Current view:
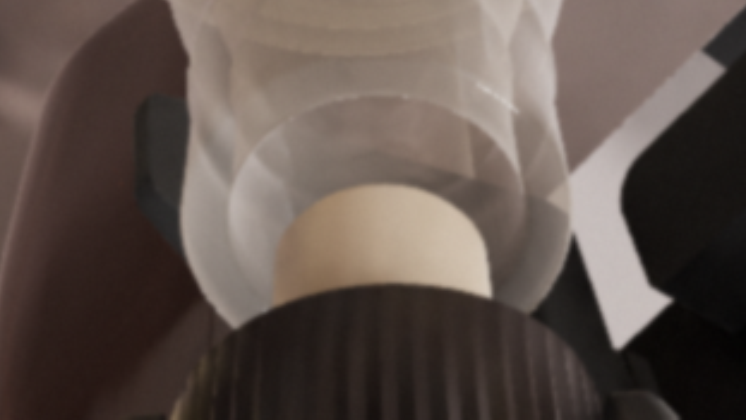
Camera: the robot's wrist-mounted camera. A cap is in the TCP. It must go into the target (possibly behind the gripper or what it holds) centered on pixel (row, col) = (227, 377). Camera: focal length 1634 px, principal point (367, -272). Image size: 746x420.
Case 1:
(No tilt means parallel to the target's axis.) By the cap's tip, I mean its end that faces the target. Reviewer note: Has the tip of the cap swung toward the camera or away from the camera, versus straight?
The tip has swung 8° toward the camera.

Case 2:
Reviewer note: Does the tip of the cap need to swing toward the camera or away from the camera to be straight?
The tip needs to swing 8° away from the camera.

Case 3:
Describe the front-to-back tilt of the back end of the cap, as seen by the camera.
Leaning away from the camera

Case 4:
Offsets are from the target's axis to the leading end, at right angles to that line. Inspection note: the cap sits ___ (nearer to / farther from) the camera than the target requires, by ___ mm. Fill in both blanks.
Nearer to, 1.6 mm

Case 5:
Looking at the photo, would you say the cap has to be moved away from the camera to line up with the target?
Yes

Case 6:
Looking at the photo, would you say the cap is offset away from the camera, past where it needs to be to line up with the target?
No
